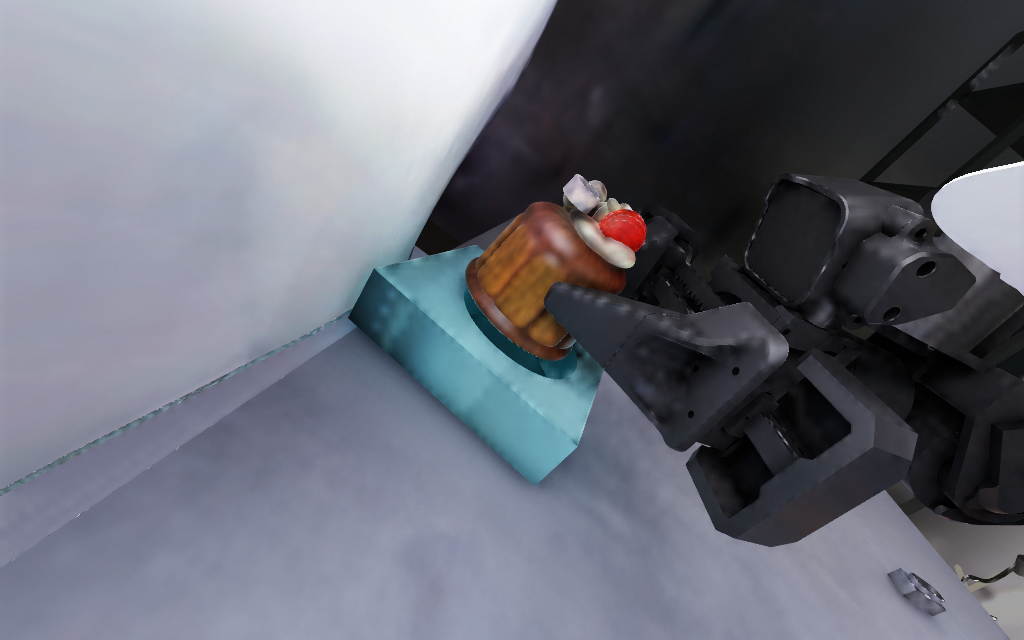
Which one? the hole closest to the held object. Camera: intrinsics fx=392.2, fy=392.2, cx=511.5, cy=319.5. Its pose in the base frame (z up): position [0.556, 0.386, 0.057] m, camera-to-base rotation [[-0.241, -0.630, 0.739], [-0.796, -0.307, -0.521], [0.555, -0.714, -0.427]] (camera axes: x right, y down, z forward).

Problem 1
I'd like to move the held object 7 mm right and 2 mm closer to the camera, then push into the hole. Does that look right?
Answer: Not yet. Swing the held object's rear end 4° left, pivoting on its leading end. Then make that move, and guide it straight in.
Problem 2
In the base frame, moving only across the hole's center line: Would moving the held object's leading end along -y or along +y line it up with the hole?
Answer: -y
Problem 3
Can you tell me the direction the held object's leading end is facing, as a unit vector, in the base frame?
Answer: [0.05, 0.06, -1.00]
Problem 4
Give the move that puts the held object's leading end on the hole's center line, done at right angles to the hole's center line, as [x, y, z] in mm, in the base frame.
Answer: [-5.6, -4.2, 0.0]
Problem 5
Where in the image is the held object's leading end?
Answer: [518, 308]
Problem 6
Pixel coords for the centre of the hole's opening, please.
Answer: [522, 325]
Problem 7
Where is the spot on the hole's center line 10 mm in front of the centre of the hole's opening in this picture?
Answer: [534, 310]
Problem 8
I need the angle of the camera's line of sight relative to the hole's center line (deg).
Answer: 65
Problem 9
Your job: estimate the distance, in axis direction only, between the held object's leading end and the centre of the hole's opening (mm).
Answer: 4
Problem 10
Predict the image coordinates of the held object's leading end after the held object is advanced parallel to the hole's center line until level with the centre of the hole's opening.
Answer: [513, 315]
